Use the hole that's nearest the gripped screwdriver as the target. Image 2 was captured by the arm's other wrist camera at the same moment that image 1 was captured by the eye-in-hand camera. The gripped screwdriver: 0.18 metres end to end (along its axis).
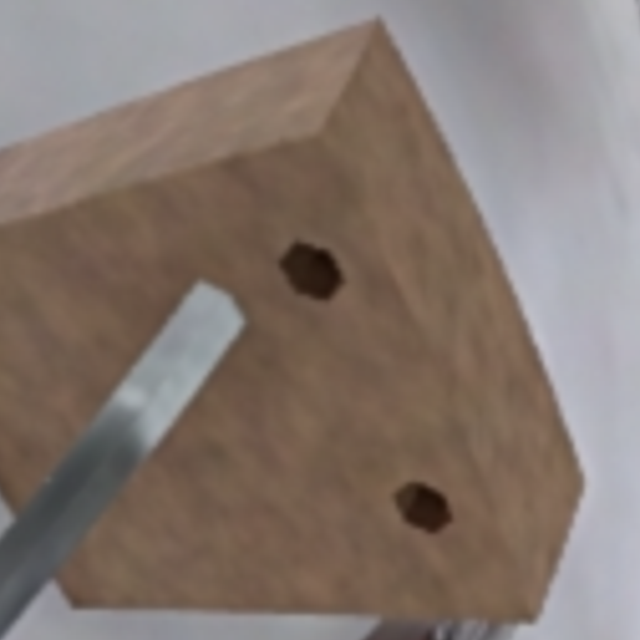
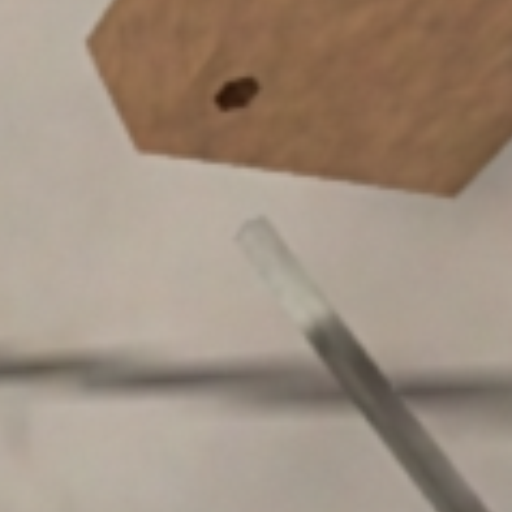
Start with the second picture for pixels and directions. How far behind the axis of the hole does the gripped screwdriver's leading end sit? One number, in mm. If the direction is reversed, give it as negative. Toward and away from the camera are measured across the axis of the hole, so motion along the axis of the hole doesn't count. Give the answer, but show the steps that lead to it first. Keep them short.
The second picture: leading end at [251, 230], hole at [236, 94]
The first picture: leading end at [216, 308], hole at [312, 271]
Let g be the gap along the axis, d the offset away from the second picture's camera, and s the offset to the right in the second picture
s ≈ -8.0 mm
In the second picture it looks 18.2 mm out along the axis: 0.8 g + 0.6 d + 0.02 s = 18.2
In the first picture it looks -6.2 mm across the axis (right is positive): -0.96 d + 0.28 s = -6.2
Solving: g = 19.9 mm, d = 4.1 mm
So: +4.1

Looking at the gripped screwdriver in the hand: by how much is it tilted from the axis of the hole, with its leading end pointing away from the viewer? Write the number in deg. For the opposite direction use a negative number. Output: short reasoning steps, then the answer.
If it were straight, the gripped screwdriver would be seen about 59° from end-on
It's seen about 64° from end-on
Its back end leans 64 - 59 = 5° away from the viewer, so its leading end points toward the viewer
So: -5

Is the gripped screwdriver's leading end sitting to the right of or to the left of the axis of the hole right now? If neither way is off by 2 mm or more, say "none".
Left

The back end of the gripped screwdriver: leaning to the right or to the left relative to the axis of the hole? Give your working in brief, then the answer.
Leading end at [251, 230]
30 mm back along its center line: [365, 390]
If it were straight, that would be at [344, 396]
The difference has a component of 20.0 px to the right
At about 7.3 px/mm, that's 20.0 / 7.3 = 2.7 mm
Its back end leans asin(2.7 / 30) = 5° that way, so its leading end points to the left
So: Right
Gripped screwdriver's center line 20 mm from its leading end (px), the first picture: [116, 447]
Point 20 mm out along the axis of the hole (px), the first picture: [248, 386]
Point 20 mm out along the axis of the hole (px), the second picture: [292, 190]
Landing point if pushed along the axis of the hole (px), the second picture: [199, 134]
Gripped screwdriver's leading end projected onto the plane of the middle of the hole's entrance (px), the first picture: [282, 197]

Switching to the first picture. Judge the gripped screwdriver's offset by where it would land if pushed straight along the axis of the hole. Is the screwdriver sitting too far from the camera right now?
No

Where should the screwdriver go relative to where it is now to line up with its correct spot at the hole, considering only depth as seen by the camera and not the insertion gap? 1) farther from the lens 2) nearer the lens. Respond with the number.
1

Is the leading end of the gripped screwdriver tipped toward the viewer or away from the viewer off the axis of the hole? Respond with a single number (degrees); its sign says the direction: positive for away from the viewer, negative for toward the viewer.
-7
